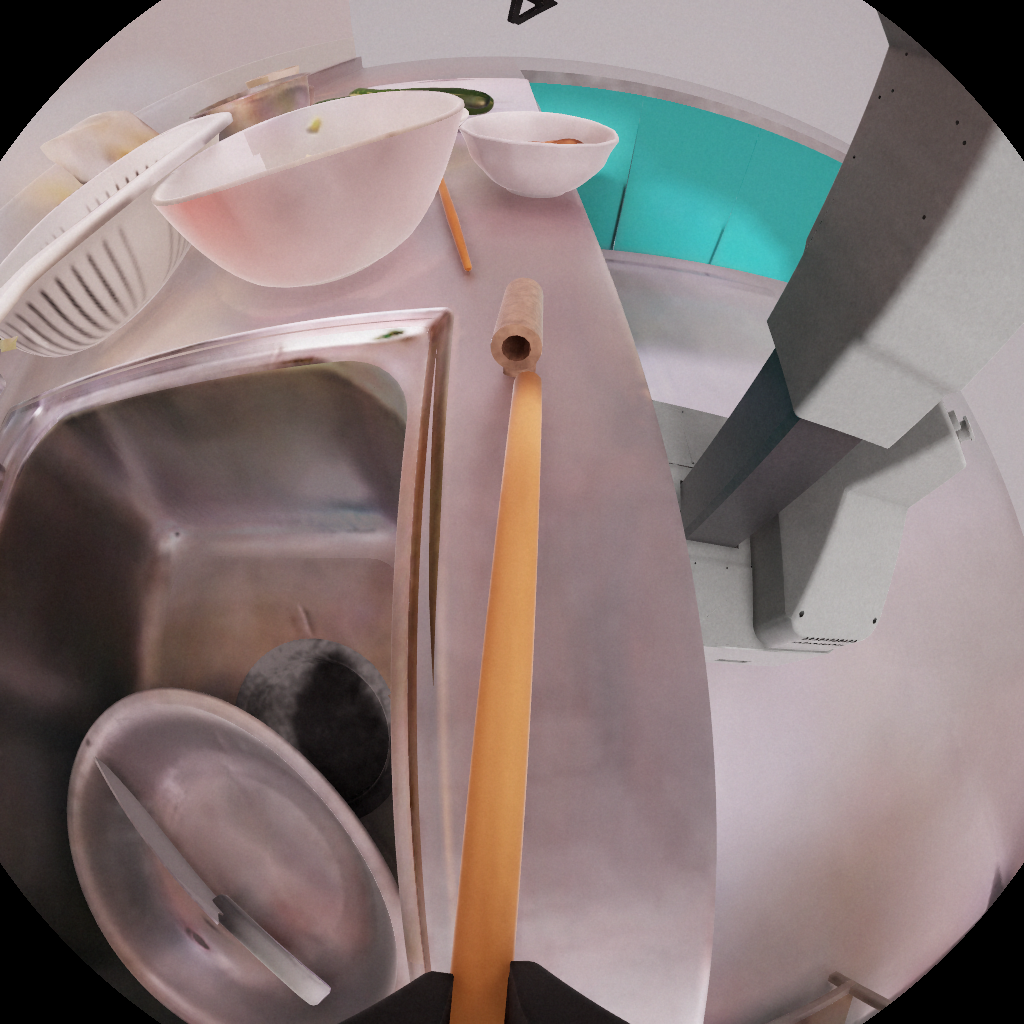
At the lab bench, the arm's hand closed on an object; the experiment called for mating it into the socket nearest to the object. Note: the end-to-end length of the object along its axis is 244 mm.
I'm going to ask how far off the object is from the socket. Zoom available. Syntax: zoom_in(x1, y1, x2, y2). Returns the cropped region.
zoom_in(460, 290, 630, 460)
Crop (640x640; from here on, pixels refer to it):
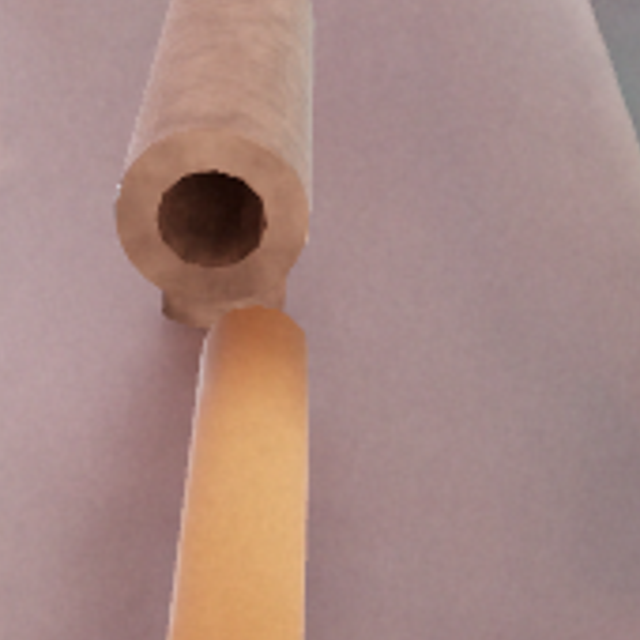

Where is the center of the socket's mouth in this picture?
(211, 219)

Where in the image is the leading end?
(256, 342)

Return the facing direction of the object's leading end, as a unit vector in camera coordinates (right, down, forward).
[0.07, -0.74, 0.67]

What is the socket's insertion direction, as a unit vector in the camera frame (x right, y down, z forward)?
[0.07, -0.73, 0.68]

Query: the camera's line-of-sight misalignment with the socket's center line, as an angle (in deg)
25

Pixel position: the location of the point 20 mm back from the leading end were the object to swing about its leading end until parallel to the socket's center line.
(243, 512)

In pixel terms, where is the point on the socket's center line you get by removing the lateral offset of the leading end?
(202, 284)

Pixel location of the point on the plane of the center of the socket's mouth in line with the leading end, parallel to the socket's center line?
(262, 274)

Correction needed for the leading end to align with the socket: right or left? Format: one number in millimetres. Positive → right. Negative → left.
-4.0

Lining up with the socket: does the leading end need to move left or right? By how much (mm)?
4.0 mm left

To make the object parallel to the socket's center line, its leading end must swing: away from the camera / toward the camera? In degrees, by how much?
1° away

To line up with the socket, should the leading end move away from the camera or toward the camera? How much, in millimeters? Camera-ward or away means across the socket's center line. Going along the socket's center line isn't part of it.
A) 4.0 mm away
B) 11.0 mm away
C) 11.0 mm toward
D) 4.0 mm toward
D

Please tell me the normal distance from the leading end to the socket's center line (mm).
5.7
